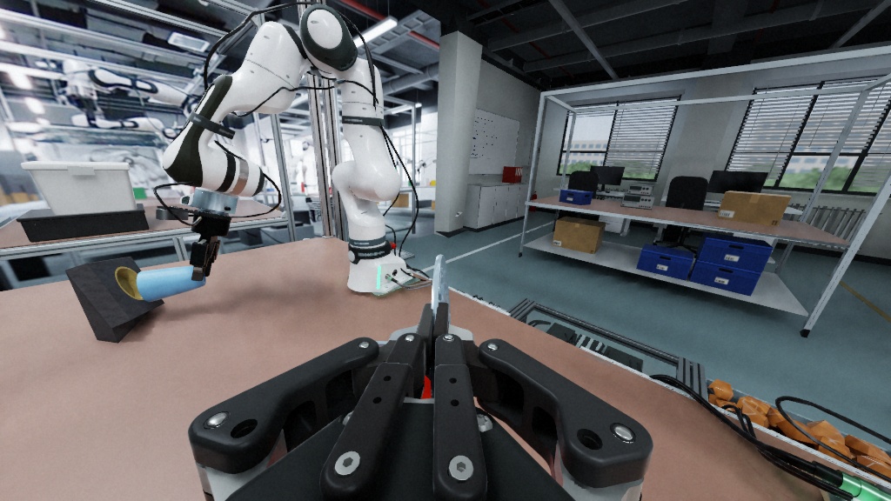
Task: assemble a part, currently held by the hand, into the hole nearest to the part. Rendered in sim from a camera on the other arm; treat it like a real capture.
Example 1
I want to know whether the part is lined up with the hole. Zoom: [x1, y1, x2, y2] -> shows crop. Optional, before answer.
[90, 230, 220, 360]
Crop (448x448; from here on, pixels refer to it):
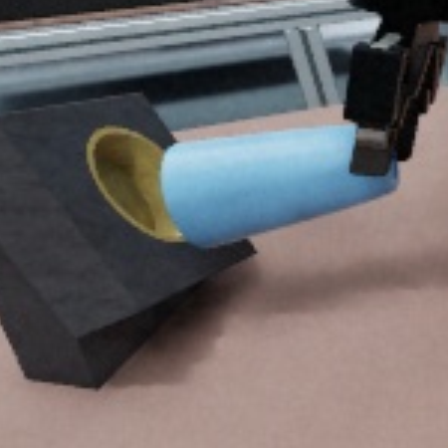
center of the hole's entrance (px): (148, 184)
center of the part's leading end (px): (193, 196)
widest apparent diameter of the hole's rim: 130 px
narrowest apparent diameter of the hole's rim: 68 px
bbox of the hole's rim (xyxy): [93, 133, 197, 236]
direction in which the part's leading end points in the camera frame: [-0.85, 0.21, -0.48]
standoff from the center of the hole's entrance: 12.6 mm
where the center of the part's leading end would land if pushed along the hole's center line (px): (171, 204)

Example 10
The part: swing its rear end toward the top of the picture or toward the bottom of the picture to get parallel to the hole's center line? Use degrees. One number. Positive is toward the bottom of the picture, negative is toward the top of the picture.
-14

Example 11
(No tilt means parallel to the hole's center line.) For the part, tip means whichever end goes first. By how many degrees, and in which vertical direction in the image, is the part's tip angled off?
14° up

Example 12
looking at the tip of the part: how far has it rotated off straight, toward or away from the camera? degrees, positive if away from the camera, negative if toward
-3°

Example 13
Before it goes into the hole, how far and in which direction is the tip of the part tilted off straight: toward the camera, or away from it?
3° toward the camera

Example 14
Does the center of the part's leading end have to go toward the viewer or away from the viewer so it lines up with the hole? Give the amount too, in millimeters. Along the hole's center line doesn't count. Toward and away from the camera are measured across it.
Unclear from this view: somewhere between 16.0 mm toward and 2.0 mm toward. I'd look again from closer, or from another side.
